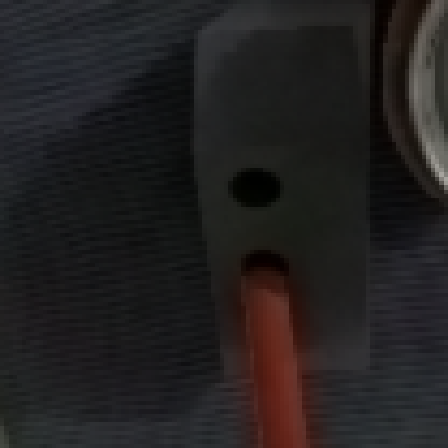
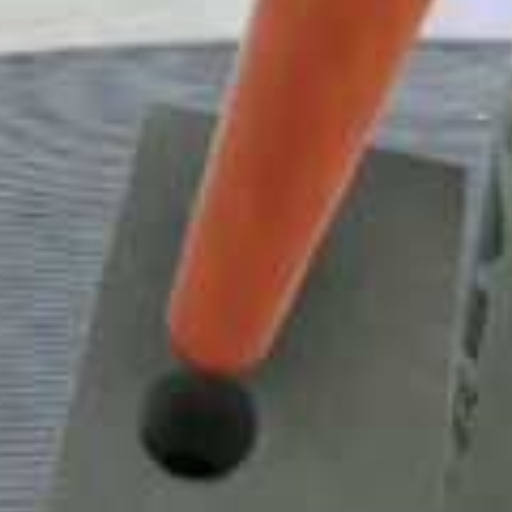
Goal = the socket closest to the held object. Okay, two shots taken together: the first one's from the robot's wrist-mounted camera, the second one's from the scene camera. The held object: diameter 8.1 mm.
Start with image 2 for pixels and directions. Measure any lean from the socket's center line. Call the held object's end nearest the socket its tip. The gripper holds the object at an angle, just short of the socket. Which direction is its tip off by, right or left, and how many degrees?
Left, 5 degrees
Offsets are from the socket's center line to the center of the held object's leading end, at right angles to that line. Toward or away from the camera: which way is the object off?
Away from the camera
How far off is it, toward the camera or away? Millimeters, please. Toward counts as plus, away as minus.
-4.4 mm
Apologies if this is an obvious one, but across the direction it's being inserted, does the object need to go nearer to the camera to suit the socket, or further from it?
nearer
